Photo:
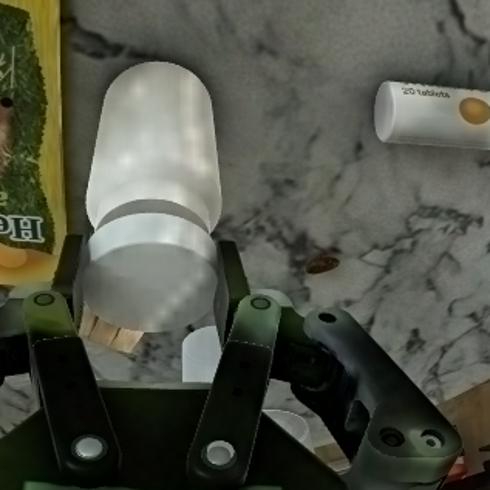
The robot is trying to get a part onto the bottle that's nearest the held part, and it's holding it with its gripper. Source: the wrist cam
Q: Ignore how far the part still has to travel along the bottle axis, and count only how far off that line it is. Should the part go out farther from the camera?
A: No
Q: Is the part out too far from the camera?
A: Yes
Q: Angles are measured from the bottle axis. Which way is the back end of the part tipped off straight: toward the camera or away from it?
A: The back end is tipped away from the camera.
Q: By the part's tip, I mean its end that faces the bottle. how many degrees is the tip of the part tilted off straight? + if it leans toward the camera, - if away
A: +2°
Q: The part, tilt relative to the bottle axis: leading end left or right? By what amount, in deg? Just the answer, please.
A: 1 deg left
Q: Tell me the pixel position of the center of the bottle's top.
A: (152,243)
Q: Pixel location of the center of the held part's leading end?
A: (150,262)
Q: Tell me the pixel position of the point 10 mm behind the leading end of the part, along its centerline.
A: (150,284)
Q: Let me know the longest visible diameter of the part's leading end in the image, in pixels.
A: 136
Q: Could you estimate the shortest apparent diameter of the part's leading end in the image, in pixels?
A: 93
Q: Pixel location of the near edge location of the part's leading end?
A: (152,212)
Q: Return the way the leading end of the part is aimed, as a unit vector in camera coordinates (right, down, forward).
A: [0.01, -0.67, 0.74]
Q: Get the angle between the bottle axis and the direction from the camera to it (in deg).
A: 44
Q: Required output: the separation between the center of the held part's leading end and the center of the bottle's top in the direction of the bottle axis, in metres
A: 0.0070
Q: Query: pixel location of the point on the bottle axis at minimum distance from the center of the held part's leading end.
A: (151,258)
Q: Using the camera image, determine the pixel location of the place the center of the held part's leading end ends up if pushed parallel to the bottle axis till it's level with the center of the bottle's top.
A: (151,248)
